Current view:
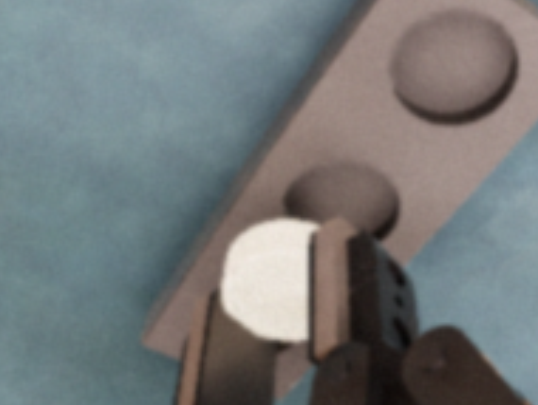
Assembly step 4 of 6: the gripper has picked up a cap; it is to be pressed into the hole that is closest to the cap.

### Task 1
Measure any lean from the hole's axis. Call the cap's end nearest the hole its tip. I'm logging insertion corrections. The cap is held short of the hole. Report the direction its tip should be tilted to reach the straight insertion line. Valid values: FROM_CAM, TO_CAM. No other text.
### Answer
FROM_CAM
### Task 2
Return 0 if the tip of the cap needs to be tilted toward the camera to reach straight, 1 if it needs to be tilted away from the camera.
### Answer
1
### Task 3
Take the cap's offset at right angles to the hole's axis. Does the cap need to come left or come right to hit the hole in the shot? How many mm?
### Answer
Right, 12.9 mm
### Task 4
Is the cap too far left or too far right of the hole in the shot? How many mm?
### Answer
Left, 12.9 mm
